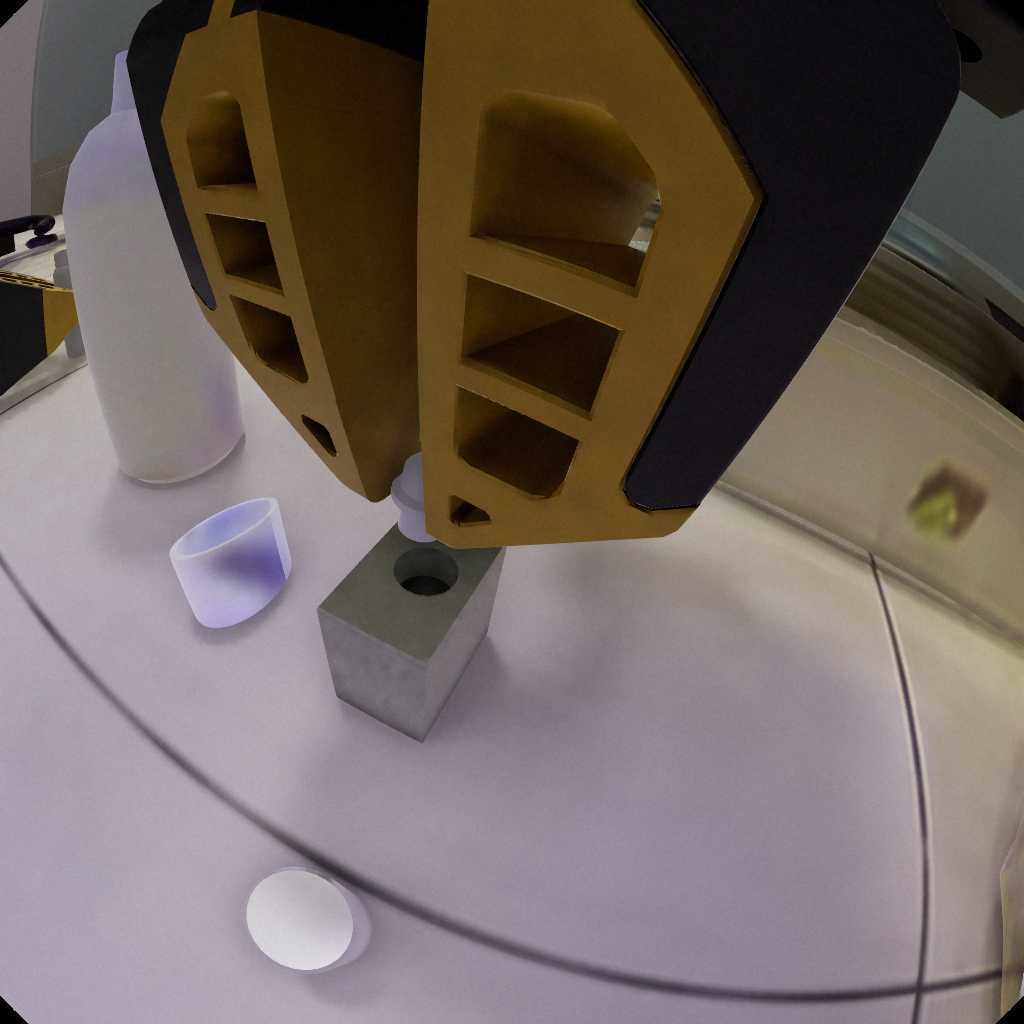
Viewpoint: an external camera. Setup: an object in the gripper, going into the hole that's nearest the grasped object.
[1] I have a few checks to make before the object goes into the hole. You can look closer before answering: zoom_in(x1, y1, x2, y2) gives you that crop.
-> zoom_in(330, 470, 510, 650)
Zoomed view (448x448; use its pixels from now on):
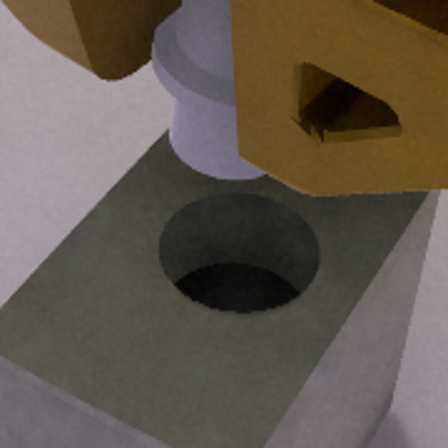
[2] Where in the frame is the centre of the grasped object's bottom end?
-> [227, 139]
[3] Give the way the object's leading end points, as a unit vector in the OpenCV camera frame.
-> [-0.26, 0.76, 0.59]
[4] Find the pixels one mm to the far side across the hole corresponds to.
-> 10.2
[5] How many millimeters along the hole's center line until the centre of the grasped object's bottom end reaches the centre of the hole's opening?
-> 13.1 mm
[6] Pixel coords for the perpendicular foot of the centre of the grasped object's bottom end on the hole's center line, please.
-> [249, 112]
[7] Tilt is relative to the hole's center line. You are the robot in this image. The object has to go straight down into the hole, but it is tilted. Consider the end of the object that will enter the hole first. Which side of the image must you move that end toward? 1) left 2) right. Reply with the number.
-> 2
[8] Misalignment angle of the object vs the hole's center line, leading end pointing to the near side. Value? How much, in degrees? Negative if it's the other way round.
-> 1
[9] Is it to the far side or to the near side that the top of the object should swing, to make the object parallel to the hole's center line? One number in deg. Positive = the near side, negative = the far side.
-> 1
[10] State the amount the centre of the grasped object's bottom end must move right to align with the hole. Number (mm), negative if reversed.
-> 1.3
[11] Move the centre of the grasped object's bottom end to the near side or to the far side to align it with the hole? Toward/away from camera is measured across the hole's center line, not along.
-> Far side
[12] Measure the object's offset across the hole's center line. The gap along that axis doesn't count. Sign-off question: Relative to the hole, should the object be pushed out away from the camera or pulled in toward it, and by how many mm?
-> Out away from the camera, 2.7 mm
